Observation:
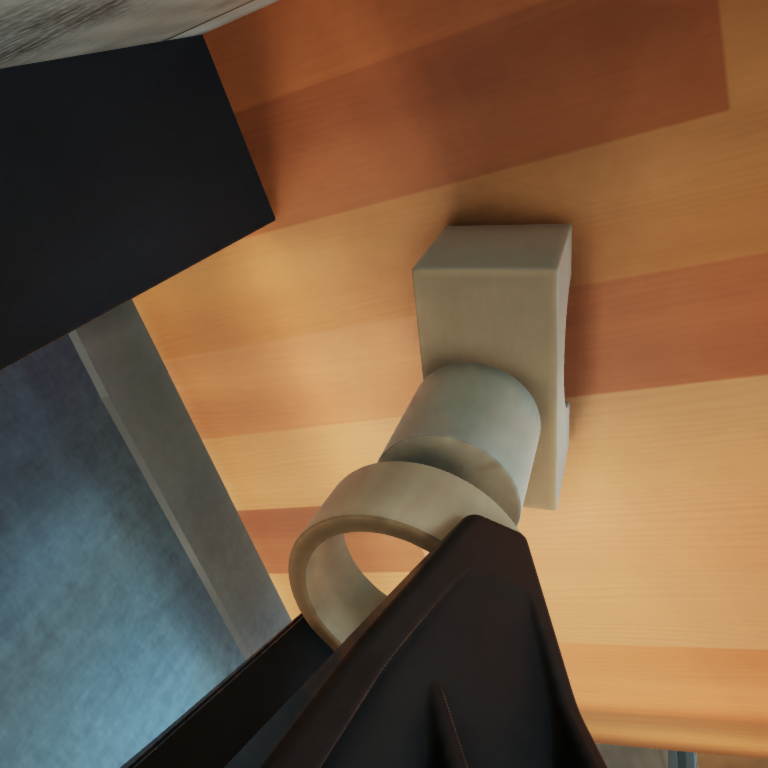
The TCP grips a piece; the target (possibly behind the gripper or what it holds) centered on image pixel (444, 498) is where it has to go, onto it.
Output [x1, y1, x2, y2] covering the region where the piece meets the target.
[300, 390, 600, 690]
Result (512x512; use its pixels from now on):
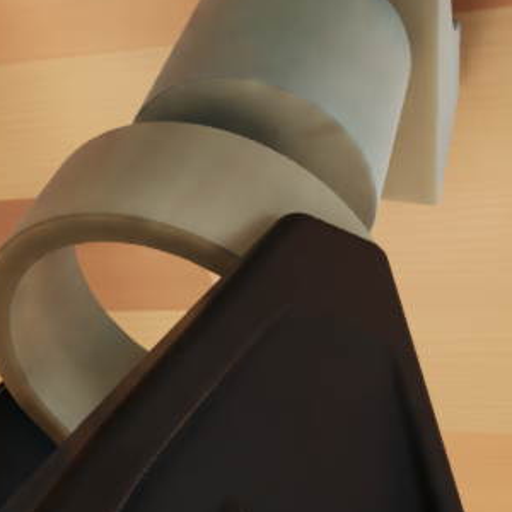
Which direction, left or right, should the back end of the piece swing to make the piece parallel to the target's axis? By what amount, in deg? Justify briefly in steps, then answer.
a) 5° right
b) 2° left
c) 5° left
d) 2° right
Leading end at [212, 275]
10 mm back along its center line: [178, 341]
If it were straight, that would be at [185, 343]
The difference has a component of 8.0 px left
At about 10.03 px/mm, that's 8.0 / 10.03 = 0.8 mm
Its back end leans asin(0.8 / 10) = 5° that way, so its leading end points right
So: a
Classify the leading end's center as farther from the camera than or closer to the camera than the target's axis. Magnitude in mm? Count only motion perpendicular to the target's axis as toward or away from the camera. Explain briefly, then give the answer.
Leading end at [212, 275], target at [246, 185]
Gap along the axis ≈ 8.9 mm
Pushed straight on, it lands at [233, 220]
Its miss has a component of 37.6 px farther from the camera
Scale that way ≈ 6.58 px/mm
Offset = 37.6 / 6.58 = 5.7 mm
So: farther, 5.7 mm
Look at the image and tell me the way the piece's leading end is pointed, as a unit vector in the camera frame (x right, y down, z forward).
[0.39, -0.48, 0.79]
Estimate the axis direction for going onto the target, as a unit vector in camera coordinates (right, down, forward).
[0.31, -0.50, 0.81]
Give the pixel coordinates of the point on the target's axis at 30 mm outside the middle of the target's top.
[165, 394]
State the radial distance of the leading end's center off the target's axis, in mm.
5.7 mm
